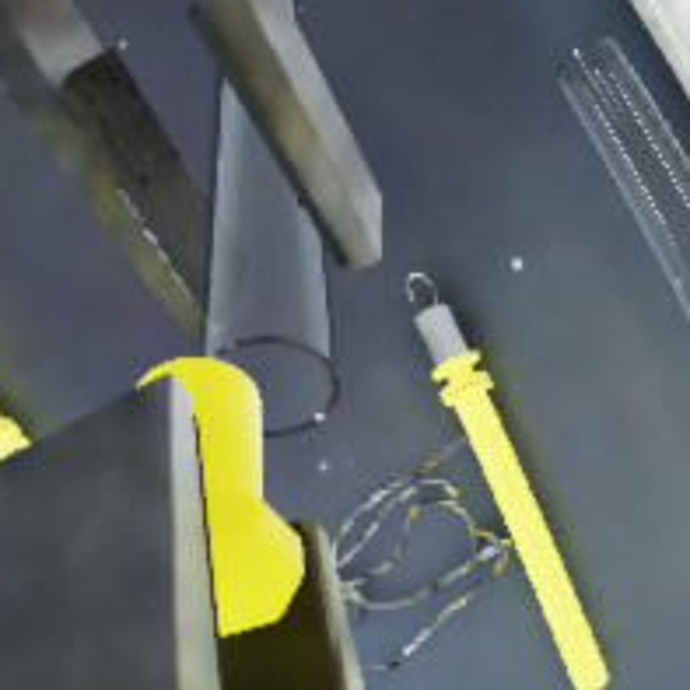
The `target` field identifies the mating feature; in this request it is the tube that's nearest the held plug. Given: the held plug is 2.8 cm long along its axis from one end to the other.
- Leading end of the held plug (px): [197, 399]
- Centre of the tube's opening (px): [267, 391]
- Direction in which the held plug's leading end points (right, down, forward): [0.04, -0.56, 0.82]
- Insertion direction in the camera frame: [0.06, -0.57, 0.82]
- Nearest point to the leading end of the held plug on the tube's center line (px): [267, 399]
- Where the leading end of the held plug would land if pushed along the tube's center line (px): [198, 391]
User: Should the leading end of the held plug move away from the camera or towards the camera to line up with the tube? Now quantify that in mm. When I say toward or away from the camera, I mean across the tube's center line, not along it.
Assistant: Towards, 0.4 mm
